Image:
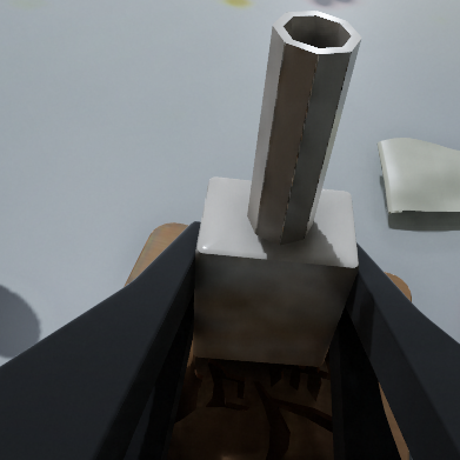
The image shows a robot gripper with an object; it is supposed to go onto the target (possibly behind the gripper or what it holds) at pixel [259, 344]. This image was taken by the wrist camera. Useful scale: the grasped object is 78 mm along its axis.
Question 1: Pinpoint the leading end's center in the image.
(260, 323)
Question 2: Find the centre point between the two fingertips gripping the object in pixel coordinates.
(271, 251)
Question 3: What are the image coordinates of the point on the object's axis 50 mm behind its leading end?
(289, 173)
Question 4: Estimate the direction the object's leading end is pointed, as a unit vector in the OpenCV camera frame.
[-0.15, 0.72, 0.67]
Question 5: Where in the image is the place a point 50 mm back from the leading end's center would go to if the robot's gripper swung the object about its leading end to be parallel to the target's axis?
(289, 174)
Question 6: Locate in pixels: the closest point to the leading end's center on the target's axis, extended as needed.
(261, 338)
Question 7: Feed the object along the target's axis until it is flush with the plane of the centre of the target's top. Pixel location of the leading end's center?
(259, 329)
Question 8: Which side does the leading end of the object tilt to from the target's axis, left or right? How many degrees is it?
Right, 0.1 deg
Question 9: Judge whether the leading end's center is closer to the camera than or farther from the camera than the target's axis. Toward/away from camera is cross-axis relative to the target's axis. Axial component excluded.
Farther
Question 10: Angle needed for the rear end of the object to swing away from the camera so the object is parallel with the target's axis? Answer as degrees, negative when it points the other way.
-0.3
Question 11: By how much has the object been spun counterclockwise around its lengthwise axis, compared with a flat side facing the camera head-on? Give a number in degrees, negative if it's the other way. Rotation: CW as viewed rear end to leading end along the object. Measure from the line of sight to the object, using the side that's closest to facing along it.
6.7
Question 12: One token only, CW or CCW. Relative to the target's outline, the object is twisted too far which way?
CCW
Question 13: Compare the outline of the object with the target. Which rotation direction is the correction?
Clockwise
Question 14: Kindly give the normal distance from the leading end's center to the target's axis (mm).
4.0 mm
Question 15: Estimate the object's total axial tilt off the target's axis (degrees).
0.3 deg
